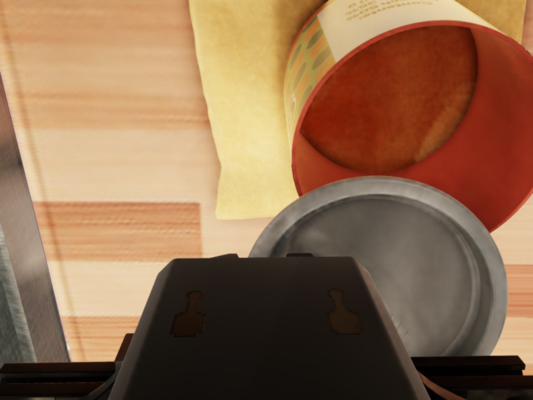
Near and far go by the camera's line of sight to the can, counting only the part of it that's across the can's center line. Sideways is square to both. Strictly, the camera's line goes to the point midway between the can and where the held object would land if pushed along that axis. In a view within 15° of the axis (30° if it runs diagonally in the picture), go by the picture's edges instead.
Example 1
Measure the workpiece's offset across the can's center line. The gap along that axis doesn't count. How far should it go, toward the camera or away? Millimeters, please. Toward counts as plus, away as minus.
+27.9 mm
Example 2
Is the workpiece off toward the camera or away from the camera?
away from the camera
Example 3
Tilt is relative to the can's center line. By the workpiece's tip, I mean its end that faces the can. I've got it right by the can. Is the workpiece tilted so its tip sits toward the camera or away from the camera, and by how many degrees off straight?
Tip away from the camera, 14.7°
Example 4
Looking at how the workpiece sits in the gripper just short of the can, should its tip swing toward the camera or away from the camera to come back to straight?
Its tip should swing 14.7° toward the camera.
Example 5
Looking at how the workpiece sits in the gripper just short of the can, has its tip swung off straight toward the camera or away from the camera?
Its tip has swung 14.7° away from the camera.
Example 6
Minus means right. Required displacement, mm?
-24.6 mm
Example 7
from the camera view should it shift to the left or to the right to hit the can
to the right
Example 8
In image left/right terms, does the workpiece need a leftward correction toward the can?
No
